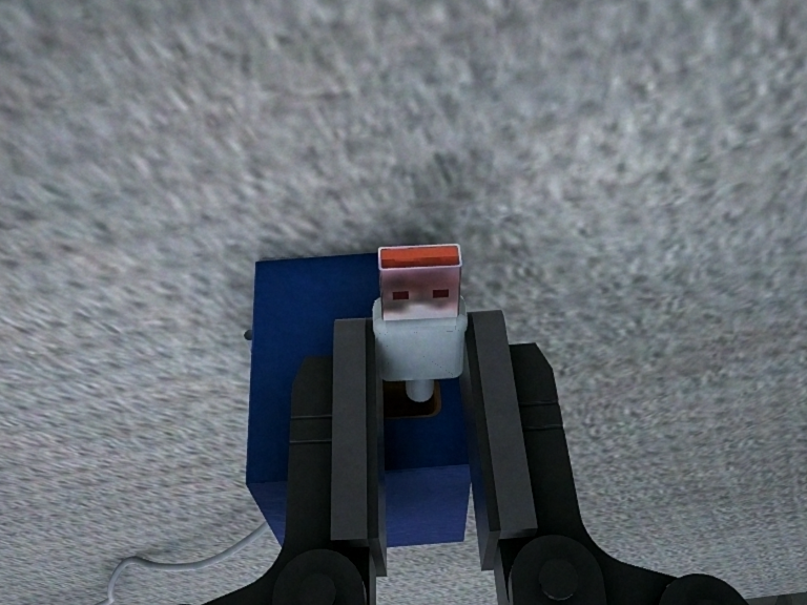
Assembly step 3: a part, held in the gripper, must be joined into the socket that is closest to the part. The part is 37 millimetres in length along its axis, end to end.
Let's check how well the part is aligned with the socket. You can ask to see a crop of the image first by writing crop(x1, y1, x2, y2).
crop(290, 200, 530, 440)
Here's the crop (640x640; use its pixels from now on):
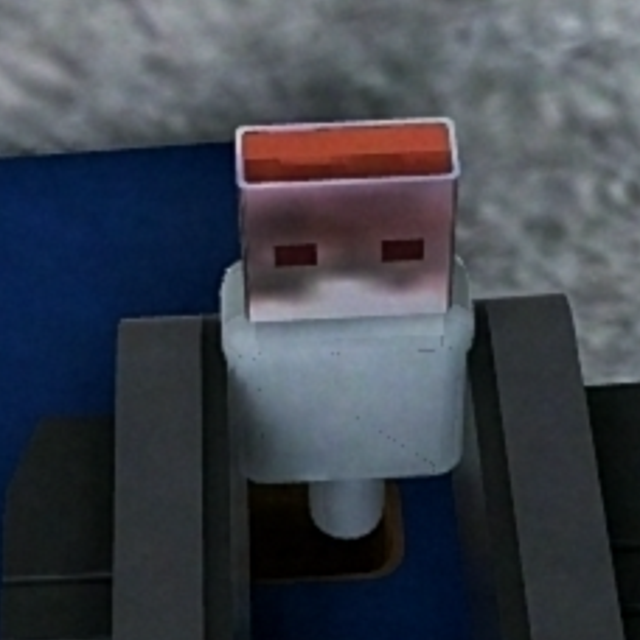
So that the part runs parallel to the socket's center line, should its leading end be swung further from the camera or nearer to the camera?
further
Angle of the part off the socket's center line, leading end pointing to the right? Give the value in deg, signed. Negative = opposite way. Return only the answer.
-1
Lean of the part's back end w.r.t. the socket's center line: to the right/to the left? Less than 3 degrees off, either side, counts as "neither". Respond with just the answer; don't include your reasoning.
neither
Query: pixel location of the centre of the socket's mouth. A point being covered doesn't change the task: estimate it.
(277, 527)
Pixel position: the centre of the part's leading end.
(346, 509)
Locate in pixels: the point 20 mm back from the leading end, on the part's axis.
(346, 335)
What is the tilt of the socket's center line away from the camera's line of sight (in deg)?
26
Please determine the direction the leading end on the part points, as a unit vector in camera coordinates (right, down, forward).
[0.02, 0.62, 0.78]
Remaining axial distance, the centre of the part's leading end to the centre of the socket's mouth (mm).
2.7 mm
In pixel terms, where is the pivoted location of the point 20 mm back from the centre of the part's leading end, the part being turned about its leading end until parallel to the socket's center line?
(342, 360)
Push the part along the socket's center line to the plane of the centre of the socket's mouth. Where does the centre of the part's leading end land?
(347, 527)
